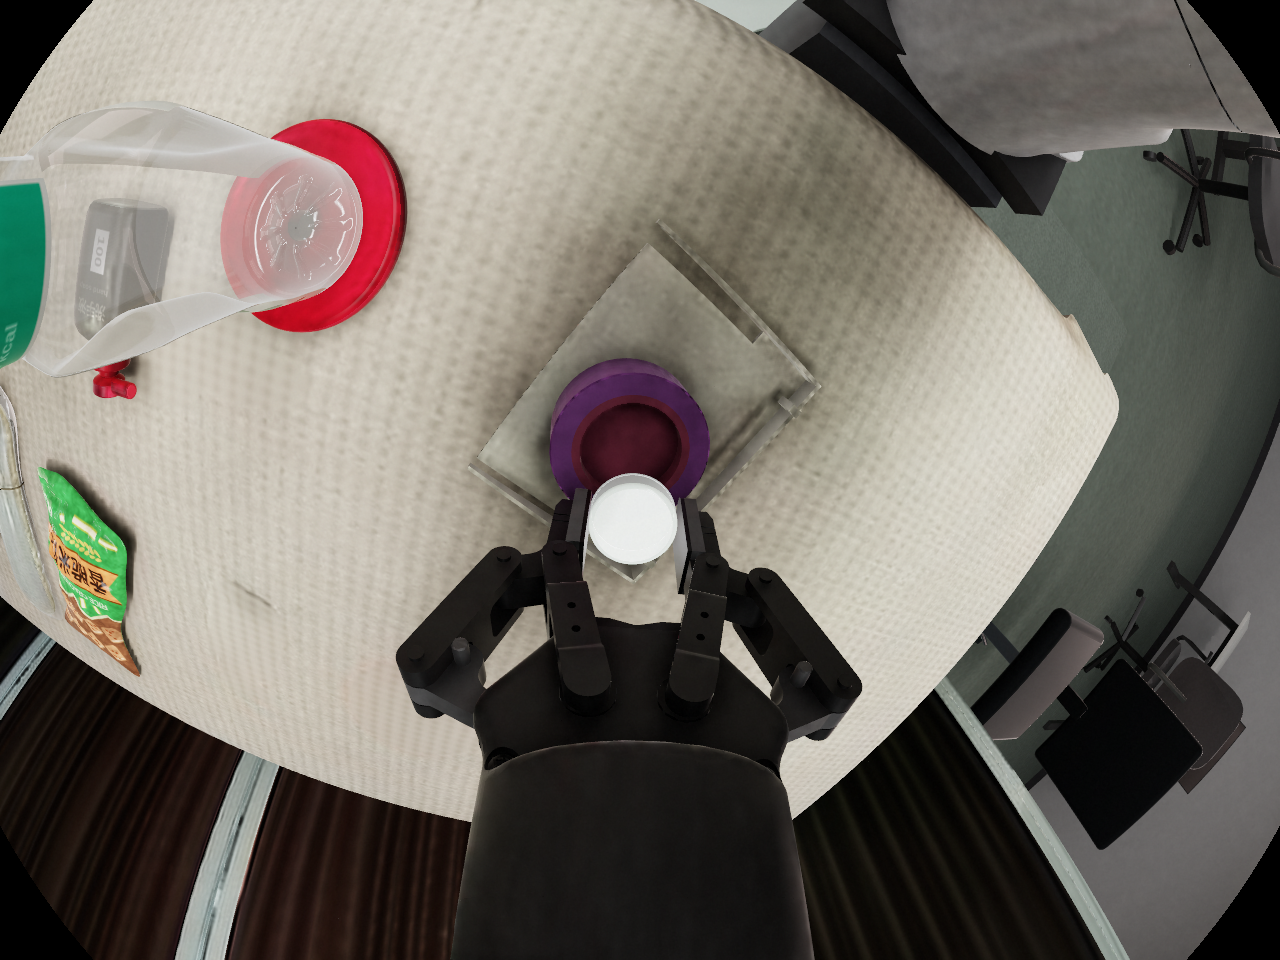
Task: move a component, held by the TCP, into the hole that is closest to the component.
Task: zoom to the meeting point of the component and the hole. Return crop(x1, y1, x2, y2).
crop(490, 340, 850, 700)
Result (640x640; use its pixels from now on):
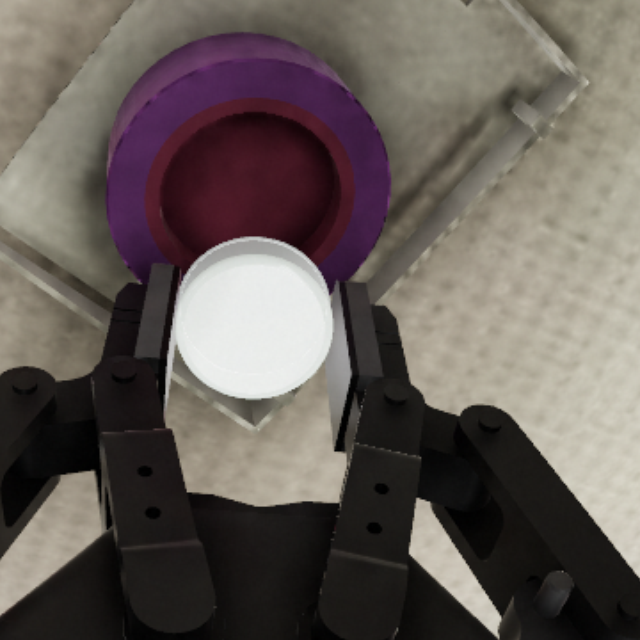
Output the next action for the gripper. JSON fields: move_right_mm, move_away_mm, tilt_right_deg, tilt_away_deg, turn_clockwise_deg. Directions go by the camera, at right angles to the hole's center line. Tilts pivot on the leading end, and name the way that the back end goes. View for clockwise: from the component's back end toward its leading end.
{"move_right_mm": 6.6, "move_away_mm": -26.2, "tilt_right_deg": 5, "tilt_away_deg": 9, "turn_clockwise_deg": 0}
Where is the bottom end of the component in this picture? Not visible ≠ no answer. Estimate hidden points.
[253, 309]
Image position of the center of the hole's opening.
[251, 199]
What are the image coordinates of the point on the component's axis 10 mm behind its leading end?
[253, 326]
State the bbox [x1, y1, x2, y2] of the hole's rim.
[159, 112, 340, 280]
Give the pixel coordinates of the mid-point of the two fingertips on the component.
[254, 319]
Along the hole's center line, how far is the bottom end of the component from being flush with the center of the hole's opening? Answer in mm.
4.5 mm
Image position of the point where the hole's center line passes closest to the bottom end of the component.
[253, 207]
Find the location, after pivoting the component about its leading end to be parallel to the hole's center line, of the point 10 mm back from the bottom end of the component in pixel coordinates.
[259, 330]
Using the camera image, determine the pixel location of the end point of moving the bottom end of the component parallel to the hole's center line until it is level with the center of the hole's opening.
[251, 300]
